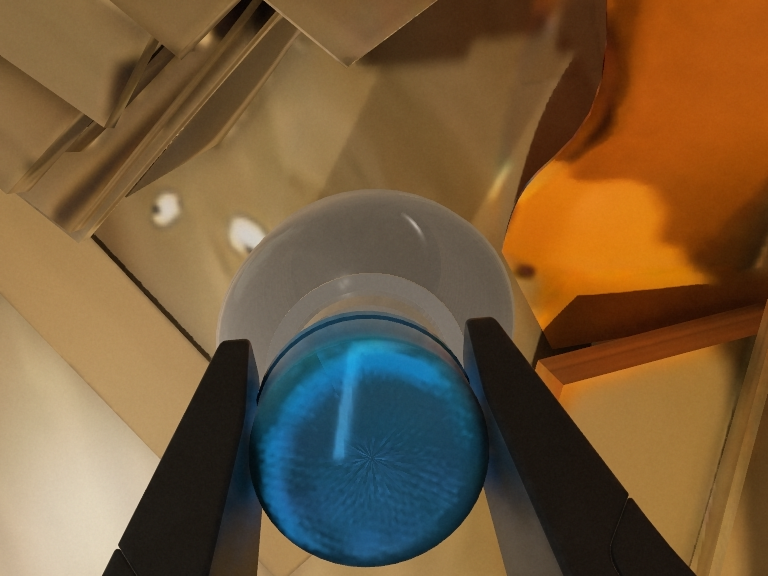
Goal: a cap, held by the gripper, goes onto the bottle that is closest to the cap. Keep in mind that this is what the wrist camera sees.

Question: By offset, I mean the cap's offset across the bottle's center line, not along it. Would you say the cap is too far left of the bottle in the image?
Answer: Yes
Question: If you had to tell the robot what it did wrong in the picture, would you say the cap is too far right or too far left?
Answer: I'd say it's too far left.
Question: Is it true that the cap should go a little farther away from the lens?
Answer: No
